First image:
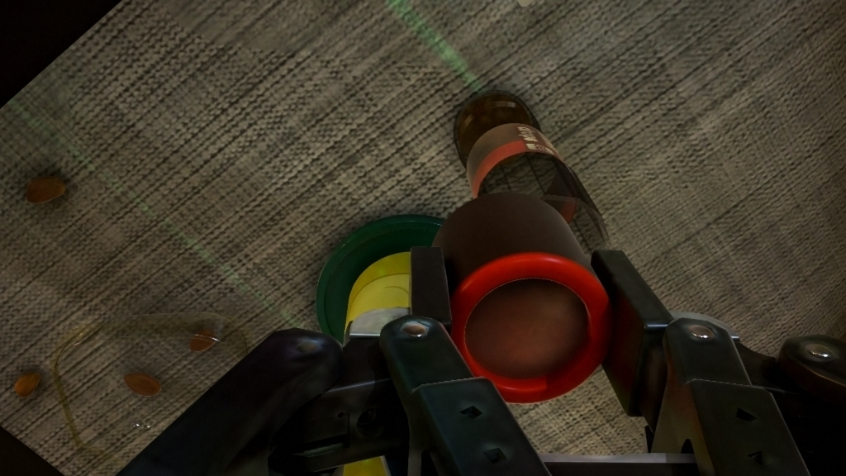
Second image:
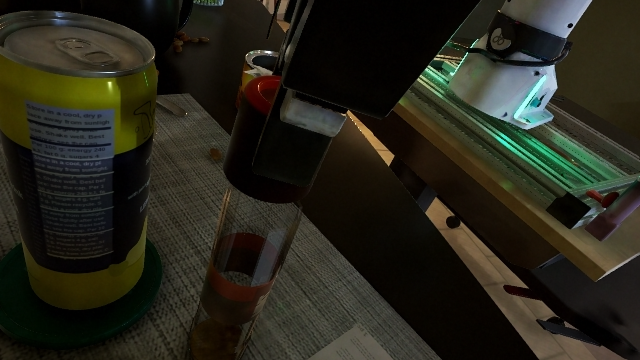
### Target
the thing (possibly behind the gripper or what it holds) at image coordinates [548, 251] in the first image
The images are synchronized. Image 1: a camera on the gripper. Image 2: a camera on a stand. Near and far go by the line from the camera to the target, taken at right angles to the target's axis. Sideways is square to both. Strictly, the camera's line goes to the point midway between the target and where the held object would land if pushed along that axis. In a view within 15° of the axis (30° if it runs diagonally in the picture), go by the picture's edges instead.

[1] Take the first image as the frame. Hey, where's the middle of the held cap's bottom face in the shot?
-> (502, 260)
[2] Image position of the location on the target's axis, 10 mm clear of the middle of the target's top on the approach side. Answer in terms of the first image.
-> (556, 269)
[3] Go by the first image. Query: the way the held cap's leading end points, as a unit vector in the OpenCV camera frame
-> [-0.02, -0.42, 0.91]
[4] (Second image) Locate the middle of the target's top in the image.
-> (264, 202)
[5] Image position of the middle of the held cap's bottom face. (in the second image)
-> (268, 173)
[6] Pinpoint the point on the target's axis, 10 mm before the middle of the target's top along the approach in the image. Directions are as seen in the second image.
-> (270, 184)
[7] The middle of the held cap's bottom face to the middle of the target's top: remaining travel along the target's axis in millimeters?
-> 5.2 mm
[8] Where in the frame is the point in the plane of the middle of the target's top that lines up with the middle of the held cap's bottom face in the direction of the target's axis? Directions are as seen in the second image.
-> (265, 183)
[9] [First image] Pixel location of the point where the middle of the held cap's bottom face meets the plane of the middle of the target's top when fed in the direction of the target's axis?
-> (500, 251)
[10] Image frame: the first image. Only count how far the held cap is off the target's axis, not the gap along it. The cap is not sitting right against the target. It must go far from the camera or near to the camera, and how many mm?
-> Far from the camera, by 4.7 mm.
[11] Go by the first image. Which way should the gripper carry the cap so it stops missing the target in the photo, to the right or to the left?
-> It should carry it to the right.
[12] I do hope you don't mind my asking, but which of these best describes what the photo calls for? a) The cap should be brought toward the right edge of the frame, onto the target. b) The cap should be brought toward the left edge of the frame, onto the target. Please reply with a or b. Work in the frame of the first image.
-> a
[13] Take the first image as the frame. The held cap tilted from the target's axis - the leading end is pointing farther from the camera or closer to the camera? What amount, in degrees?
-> 1.1° farther
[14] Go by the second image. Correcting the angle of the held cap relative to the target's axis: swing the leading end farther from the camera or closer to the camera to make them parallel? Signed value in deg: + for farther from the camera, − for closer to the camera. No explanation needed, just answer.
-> 0.4
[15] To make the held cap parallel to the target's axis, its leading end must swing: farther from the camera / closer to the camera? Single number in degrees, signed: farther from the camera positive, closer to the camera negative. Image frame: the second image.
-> 0.4
